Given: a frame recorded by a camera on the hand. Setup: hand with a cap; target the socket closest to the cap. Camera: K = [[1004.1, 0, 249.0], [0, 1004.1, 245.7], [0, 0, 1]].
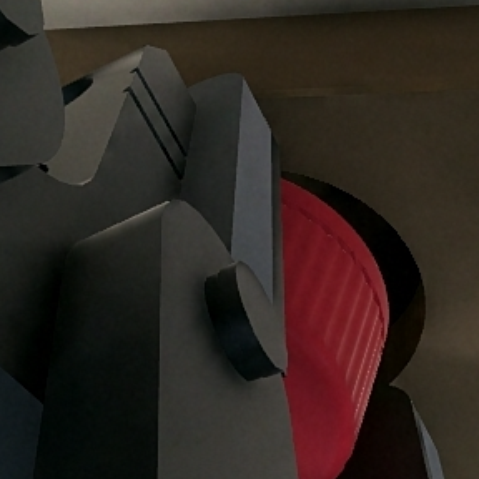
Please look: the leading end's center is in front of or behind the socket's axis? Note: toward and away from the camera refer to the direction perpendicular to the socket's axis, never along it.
In front

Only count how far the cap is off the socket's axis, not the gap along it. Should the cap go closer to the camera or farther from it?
Farther

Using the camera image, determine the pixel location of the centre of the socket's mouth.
x=263, y=306

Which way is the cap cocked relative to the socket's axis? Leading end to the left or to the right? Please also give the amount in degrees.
8° right

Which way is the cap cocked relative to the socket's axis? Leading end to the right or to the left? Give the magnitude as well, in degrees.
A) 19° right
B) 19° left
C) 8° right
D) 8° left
C

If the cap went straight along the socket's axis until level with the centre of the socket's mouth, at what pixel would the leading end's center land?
x=241, y=267

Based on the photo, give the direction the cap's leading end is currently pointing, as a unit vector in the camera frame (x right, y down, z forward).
[0.26, -0.57, 0.78]

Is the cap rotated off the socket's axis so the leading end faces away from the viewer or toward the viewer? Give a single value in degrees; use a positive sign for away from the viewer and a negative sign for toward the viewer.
-2

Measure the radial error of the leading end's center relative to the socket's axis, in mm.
5
